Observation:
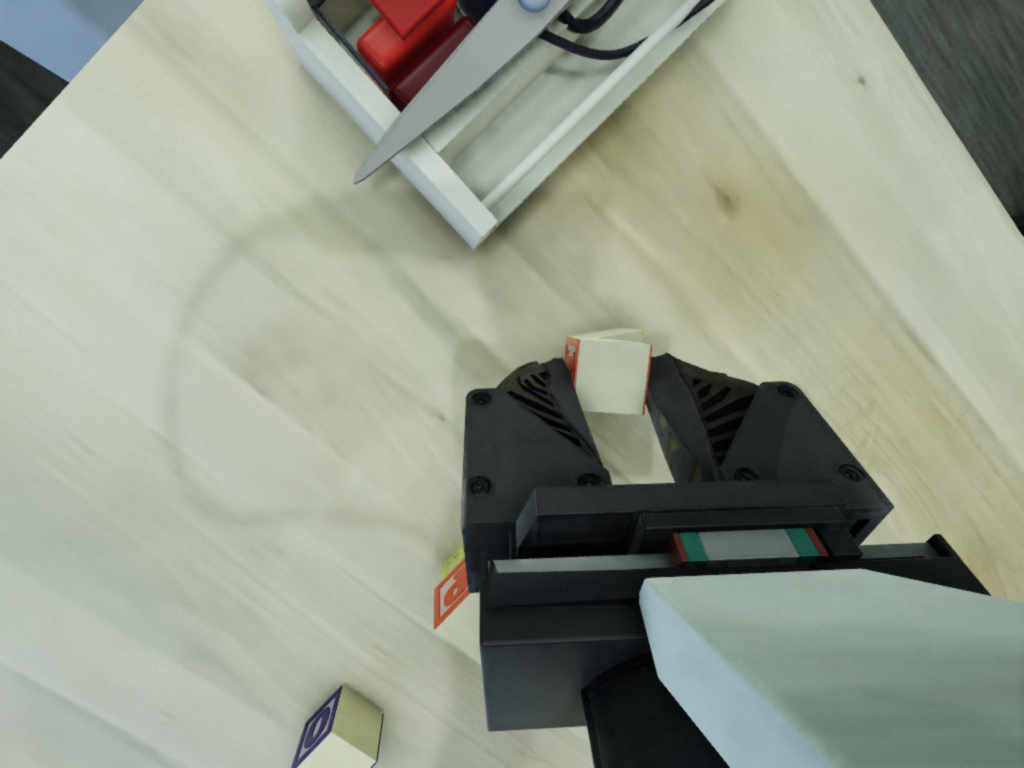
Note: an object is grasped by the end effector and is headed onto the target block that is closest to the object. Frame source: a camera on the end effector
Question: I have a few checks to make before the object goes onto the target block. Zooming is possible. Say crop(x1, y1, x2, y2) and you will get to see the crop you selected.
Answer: crop(490, 280, 680, 470)
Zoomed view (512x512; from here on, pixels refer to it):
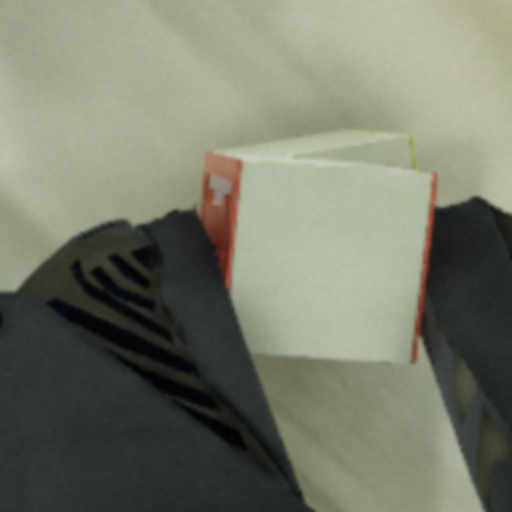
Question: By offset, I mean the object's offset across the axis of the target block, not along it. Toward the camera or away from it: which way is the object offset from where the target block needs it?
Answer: Toward
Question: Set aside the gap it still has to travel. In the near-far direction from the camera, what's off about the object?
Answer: It's too near the camera.
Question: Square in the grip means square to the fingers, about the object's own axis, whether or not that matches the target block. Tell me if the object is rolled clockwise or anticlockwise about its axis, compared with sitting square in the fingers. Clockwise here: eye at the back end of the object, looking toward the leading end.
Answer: Clockwise
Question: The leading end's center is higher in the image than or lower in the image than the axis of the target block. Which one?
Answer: Lower
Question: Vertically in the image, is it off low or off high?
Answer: Low
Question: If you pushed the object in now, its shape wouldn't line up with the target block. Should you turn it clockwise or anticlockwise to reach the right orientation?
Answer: Turn it anticlockwise.
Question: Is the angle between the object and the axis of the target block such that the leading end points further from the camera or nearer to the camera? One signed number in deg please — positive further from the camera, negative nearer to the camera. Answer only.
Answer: 6
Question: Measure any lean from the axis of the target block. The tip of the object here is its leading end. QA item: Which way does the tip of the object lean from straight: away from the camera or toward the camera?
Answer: The tip leans 6° away from the camera.
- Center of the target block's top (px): [341, 230]
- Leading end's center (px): [283, 241]
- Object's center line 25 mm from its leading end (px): [321, 260]
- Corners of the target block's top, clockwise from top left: [248, 161], [415, 133], [431, 295], [268, 325]
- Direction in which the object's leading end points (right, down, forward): [-0.05, -0.14, 0.99]
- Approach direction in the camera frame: [-0.16, -0.16, 0.98]
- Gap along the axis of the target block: 2.8 mm
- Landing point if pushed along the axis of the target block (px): [278, 239]
